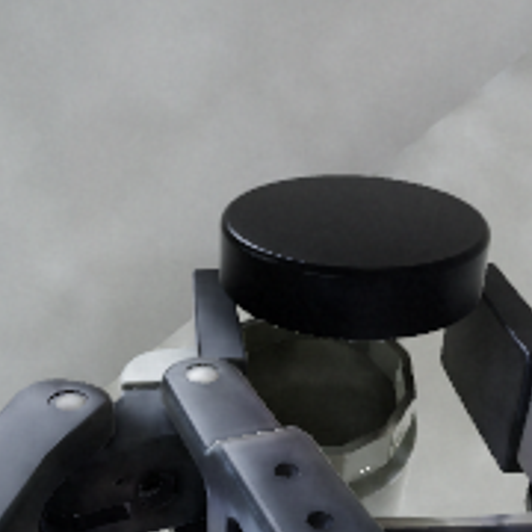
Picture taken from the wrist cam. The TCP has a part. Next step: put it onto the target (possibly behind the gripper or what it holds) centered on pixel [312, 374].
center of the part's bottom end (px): (347, 280)
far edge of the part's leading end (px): (351, 232)
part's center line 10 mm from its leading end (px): (352, 226)
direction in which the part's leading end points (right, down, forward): [0.02, 0.85, 0.53]
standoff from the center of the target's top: 21.3 mm
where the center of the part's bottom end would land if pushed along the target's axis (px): (338, 360)
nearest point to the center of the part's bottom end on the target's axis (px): (319, 294)
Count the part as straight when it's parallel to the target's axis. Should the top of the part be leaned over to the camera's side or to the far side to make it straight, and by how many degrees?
To the camera's side, 18 degrees.
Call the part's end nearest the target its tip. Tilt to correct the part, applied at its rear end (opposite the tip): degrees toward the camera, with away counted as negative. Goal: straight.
18°
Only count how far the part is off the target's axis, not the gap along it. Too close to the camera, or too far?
Too far.
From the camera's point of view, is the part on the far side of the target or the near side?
The far side
